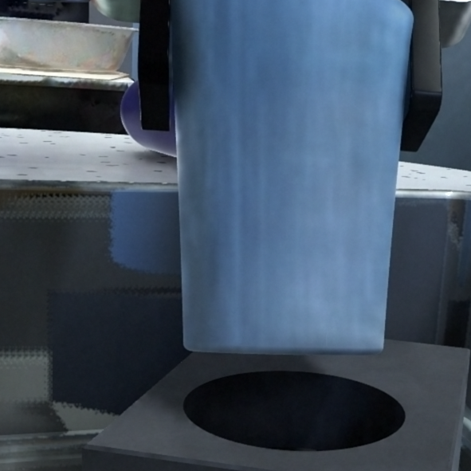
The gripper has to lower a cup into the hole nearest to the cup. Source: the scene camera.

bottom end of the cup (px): [283, 352]
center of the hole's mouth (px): [295, 406]
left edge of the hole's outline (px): [183, 400]
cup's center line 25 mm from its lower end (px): [287, 225]
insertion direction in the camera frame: [-0.07, 0.97, 0.21]
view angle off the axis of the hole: 69.2 deg
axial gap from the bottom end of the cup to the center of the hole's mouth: 10.1 mm
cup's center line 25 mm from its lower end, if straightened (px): [291, 226]
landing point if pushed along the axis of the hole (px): [281, 401]
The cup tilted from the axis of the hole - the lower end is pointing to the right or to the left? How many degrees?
1.9 deg right
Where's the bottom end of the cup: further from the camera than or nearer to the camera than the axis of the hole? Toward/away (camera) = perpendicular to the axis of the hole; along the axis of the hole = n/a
further
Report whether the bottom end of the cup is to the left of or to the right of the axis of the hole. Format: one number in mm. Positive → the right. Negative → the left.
-2.8
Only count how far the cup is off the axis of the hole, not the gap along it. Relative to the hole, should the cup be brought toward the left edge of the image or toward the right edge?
It should be brought toward the right edge.
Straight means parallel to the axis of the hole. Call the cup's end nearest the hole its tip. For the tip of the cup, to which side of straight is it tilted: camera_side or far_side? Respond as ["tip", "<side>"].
["tip", "camera_side"]
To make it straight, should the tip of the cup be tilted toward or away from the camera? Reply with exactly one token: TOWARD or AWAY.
AWAY
